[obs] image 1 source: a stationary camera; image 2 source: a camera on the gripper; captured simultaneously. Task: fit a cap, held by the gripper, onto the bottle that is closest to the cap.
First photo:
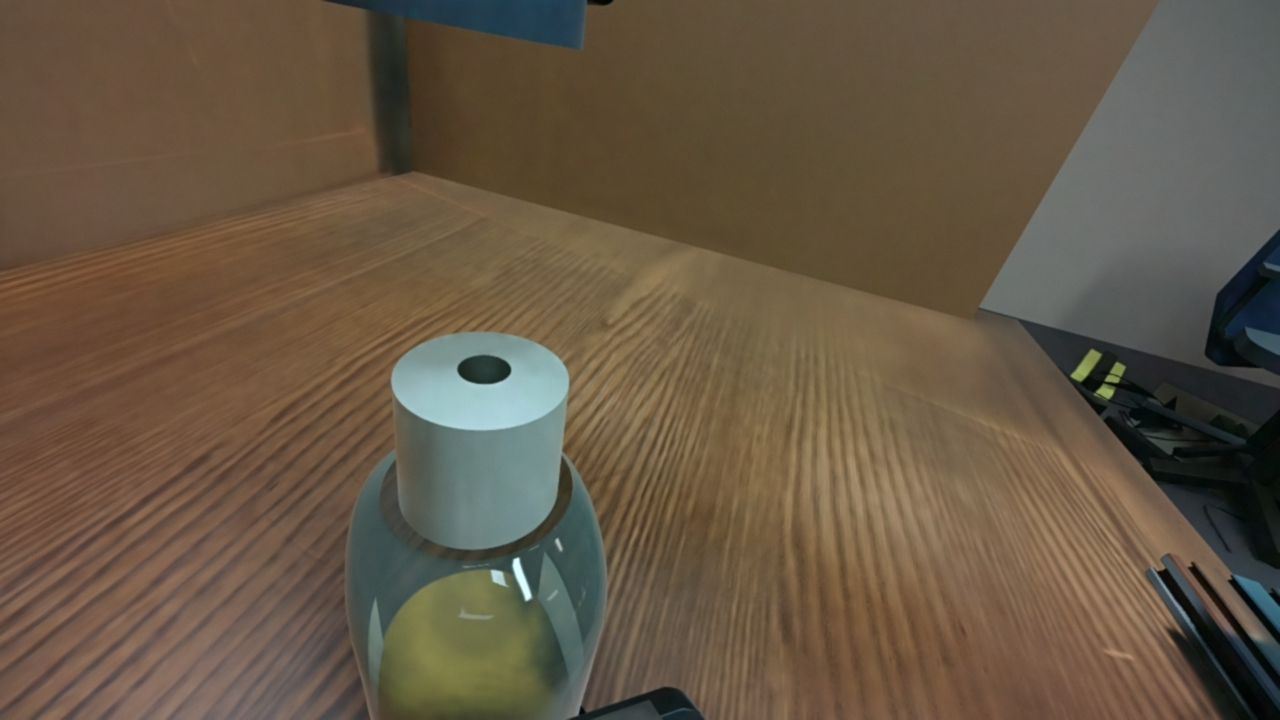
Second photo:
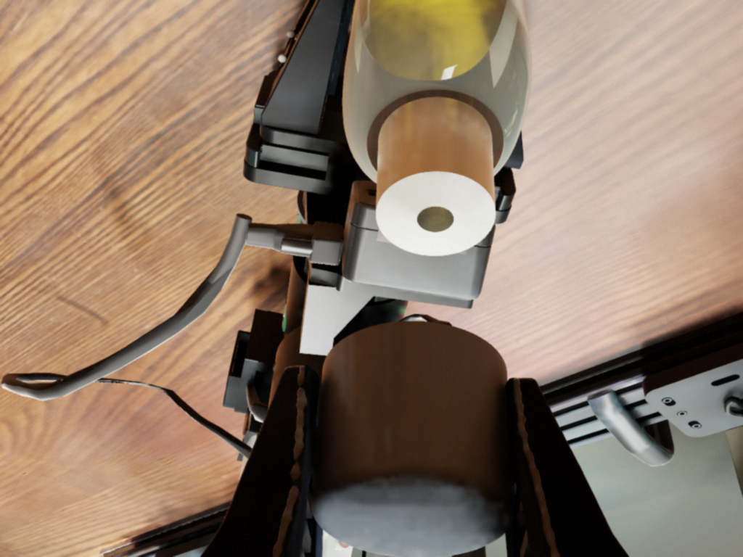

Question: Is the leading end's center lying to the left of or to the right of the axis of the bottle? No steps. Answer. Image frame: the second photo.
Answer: Left
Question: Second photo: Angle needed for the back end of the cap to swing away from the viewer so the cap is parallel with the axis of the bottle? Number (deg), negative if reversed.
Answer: +1
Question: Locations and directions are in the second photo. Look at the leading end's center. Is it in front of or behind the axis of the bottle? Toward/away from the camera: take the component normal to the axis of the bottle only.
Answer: In front
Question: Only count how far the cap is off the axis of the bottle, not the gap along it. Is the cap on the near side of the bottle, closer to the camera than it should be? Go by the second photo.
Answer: Yes
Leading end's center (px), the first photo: (439, 21)
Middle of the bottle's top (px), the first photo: (484, 369)
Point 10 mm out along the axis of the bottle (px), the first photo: (486, 312)
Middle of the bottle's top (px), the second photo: (435, 219)
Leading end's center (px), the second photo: (414, 377)
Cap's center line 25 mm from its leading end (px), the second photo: (412, 514)
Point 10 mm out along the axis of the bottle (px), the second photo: (435, 253)
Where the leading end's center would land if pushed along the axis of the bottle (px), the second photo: (417, 199)
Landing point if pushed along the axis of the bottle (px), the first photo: (446, 353)
